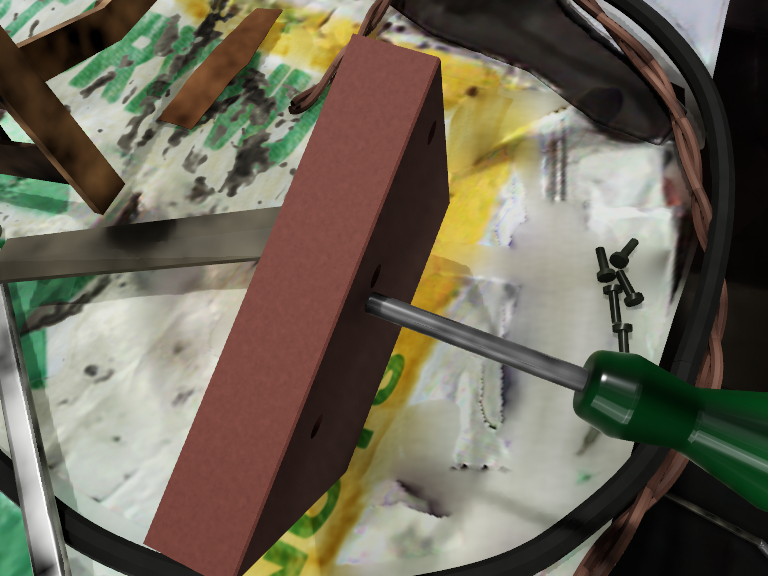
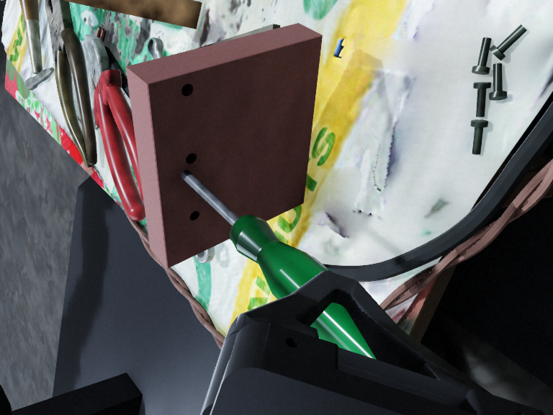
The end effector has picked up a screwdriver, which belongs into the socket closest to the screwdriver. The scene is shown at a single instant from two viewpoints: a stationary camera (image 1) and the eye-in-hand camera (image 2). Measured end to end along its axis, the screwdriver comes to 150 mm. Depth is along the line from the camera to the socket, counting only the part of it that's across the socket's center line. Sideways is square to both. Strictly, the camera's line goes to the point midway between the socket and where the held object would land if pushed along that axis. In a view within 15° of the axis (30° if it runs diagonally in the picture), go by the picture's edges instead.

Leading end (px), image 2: (184, 173)
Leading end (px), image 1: (367, 301)
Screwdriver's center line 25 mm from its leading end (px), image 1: (473, 340)
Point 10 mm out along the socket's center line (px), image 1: (415, 290)
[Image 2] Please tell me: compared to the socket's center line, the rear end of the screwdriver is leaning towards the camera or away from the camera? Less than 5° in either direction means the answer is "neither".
neither
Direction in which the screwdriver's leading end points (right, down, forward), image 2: [-0.62, -0.52, 0.59]
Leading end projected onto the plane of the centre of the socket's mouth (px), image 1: (362, 299)
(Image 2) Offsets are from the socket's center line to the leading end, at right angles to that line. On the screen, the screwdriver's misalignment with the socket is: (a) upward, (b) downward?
(b) downward
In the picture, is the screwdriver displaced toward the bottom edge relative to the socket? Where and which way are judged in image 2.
Yes
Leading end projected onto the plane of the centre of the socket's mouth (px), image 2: (183, 172)
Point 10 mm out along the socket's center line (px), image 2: (202, 168)
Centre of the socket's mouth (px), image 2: (191, 158)
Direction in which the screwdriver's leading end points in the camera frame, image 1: [-0.92, -0.33, 0.19]
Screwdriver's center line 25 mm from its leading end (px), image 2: (212, 199)
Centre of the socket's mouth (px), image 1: (375, 276)
